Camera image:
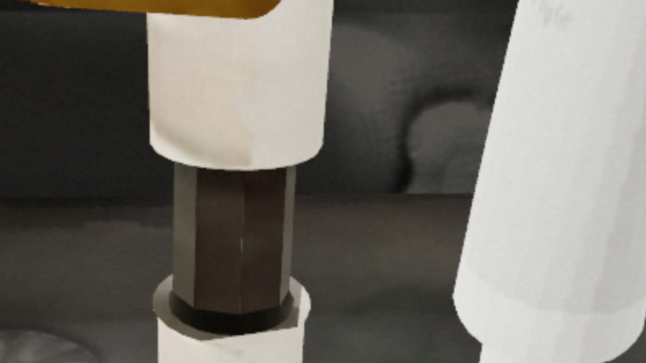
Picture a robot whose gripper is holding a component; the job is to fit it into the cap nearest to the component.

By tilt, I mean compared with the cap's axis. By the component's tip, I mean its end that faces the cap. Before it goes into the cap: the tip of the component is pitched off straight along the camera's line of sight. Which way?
Toward the lens
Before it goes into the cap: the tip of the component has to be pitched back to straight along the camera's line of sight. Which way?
Away from the lens
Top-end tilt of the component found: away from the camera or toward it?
The top end is tilted 9° away from the camera.
